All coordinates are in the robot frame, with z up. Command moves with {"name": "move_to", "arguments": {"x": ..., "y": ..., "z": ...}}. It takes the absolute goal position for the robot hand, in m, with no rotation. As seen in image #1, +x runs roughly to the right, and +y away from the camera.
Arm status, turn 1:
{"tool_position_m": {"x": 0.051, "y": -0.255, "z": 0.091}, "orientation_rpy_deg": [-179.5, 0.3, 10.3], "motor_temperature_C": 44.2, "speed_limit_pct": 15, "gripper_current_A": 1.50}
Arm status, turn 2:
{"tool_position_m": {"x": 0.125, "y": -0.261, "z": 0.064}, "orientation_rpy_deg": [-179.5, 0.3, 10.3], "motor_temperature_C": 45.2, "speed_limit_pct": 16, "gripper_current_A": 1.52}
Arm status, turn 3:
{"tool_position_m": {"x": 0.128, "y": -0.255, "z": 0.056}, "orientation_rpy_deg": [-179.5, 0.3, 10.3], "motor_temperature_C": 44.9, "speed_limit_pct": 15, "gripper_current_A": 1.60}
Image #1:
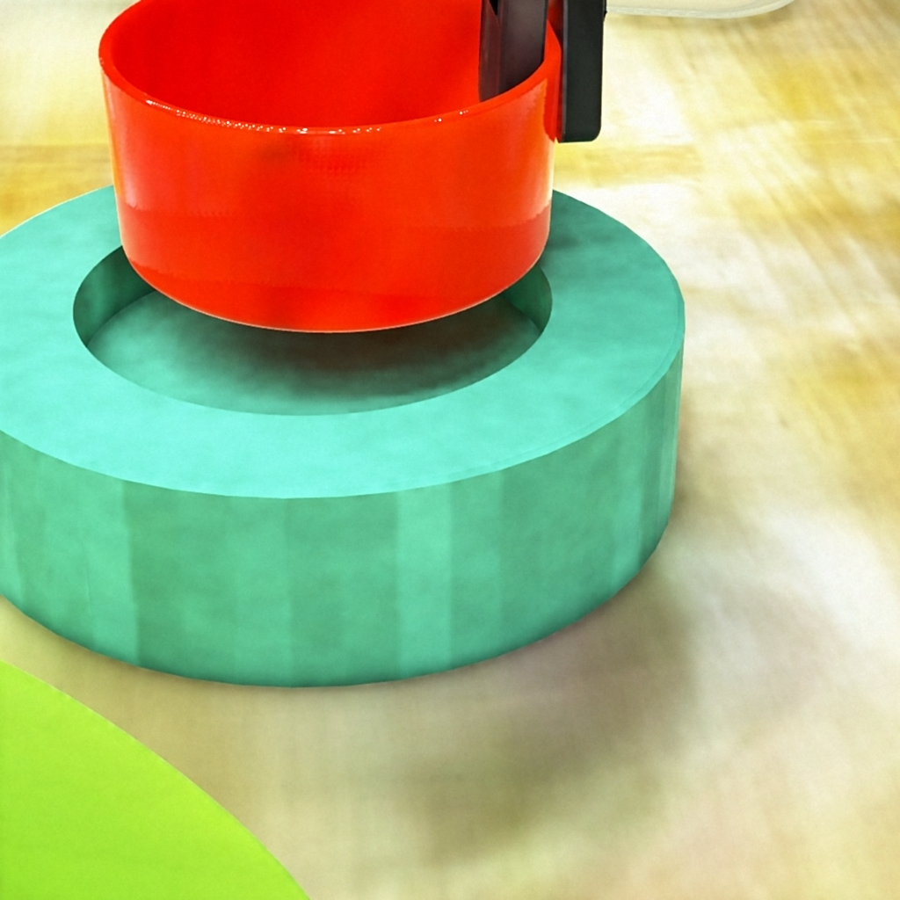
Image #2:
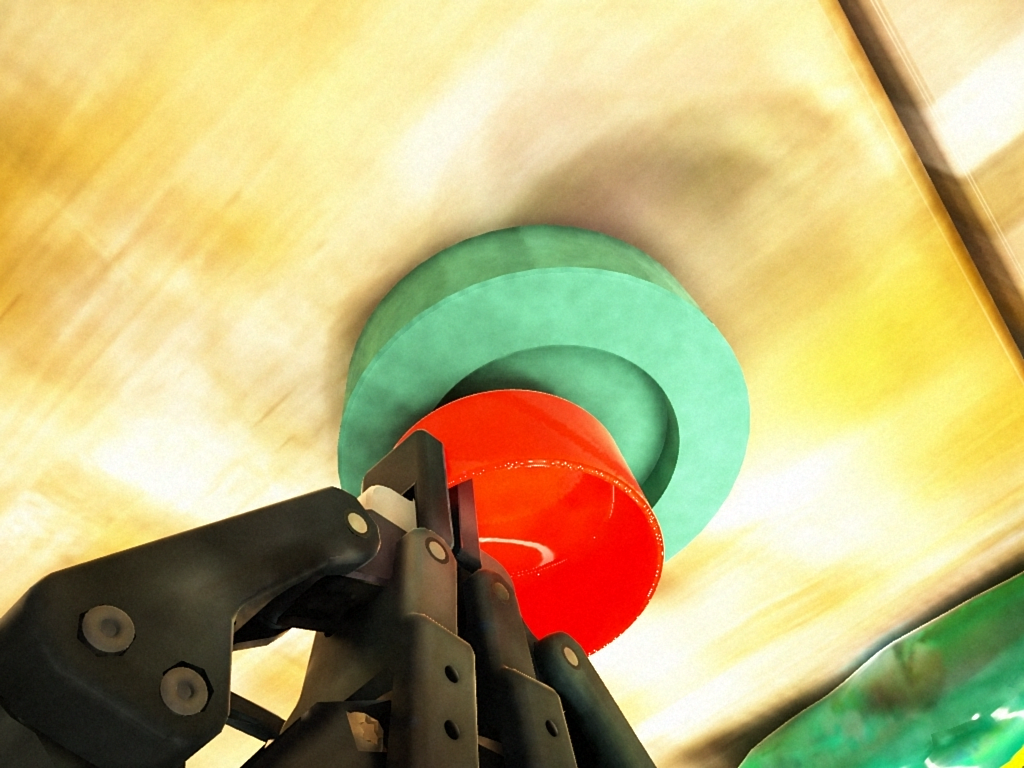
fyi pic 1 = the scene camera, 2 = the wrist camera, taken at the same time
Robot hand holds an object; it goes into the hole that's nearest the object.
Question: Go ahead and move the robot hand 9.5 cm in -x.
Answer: {"name": "move_to", "arguments": {"x": 0.033, "y": -0.255, "z": 0.056}}

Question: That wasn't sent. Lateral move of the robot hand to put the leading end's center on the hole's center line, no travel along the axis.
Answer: {"name": "move_to", "arguments": {"x": 0.126, "y": -0.271, "z": 0.056}}
